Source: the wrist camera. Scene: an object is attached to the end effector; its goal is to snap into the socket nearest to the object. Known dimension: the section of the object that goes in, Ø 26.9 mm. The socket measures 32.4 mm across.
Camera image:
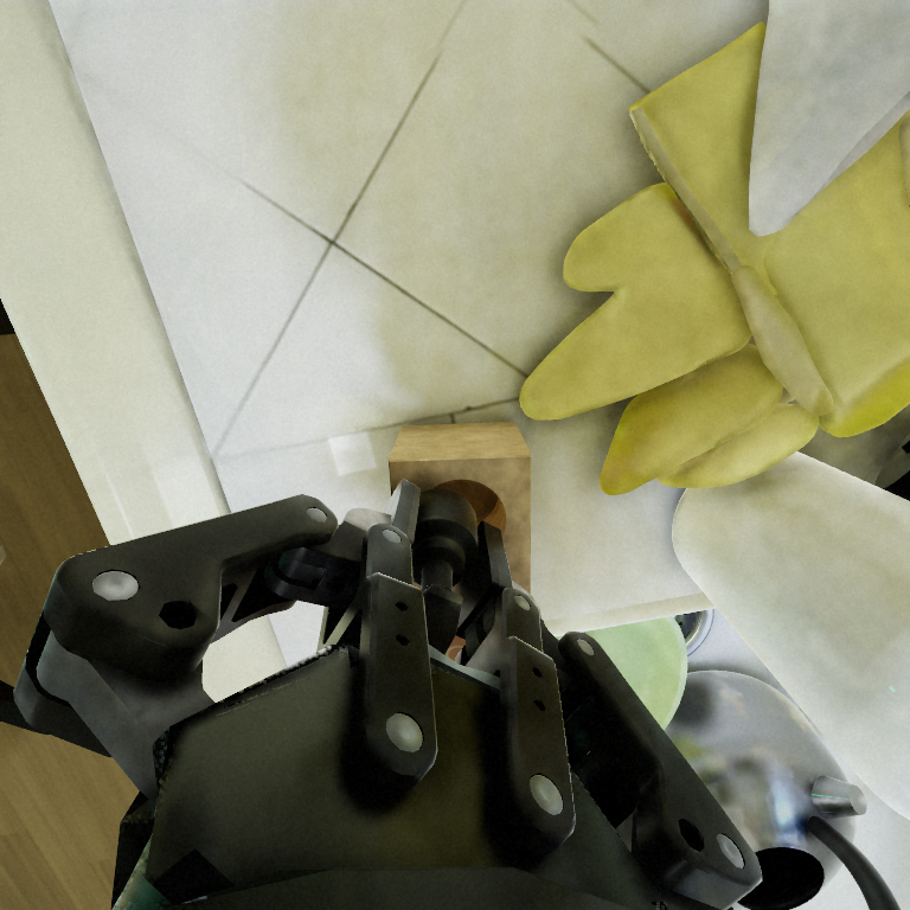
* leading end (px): (438, 522)
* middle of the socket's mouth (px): (461, 521)
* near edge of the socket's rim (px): (462, 478)
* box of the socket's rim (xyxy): [416, 479, 506, 561]
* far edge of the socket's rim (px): (460, 562)
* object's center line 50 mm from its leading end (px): (432, 613)
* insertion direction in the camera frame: [0.00, -0.30, 0.95]
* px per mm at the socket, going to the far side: 2.6
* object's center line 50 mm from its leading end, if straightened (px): (433, 604)
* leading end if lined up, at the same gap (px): (461, 524)
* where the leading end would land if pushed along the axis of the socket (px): (438, 519)
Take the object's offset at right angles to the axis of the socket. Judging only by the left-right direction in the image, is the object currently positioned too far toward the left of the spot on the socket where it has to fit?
Yes
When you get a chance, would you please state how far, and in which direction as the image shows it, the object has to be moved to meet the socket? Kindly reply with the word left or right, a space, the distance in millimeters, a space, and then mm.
right 8.0 mm
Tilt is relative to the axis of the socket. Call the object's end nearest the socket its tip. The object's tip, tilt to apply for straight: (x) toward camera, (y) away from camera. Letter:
y
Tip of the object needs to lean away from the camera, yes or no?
Yes
